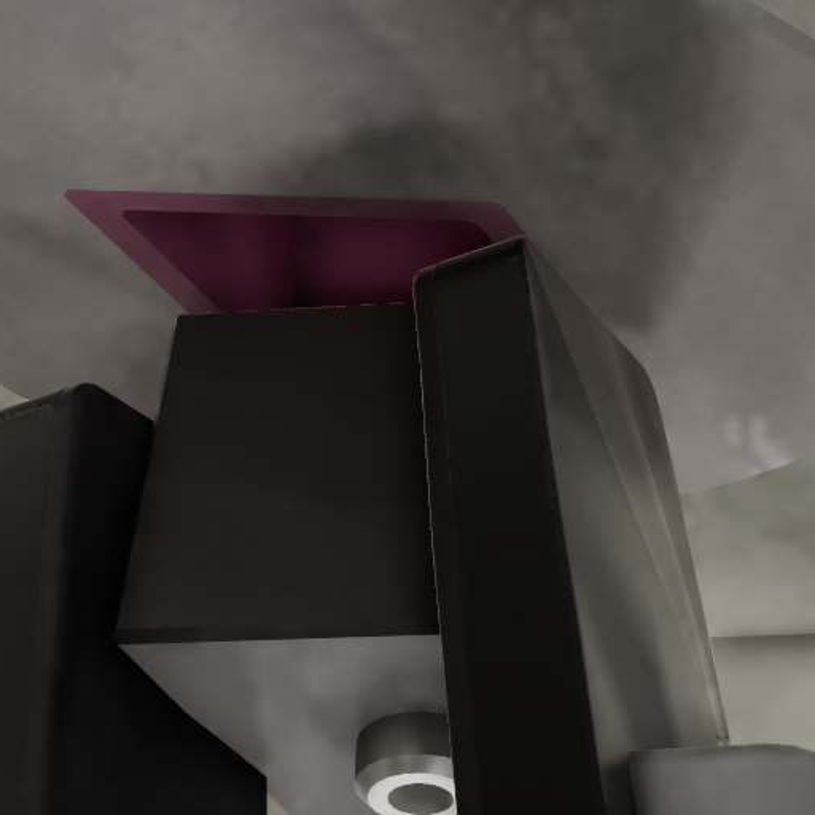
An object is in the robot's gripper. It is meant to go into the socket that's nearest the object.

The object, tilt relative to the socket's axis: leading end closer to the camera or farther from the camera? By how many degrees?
14.1° farther
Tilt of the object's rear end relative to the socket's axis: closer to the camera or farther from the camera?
Closer
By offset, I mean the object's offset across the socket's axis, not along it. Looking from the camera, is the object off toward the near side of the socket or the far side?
Far side
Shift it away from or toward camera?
Toward
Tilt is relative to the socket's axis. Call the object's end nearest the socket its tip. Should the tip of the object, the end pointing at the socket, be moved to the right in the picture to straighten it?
Yes
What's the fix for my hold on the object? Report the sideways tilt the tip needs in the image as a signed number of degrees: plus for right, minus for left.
4.1°
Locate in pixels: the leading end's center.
(421, 397)
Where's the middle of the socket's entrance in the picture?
(374, 298)
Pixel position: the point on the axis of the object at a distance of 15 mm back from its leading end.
(418, 580)
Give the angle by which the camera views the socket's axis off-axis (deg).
61.7
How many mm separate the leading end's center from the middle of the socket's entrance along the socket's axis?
7.1 mm
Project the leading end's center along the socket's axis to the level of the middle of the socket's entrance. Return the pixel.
(429, 313)
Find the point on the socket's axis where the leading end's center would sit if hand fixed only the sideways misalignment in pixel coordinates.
(362, 382)
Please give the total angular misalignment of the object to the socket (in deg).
14.6
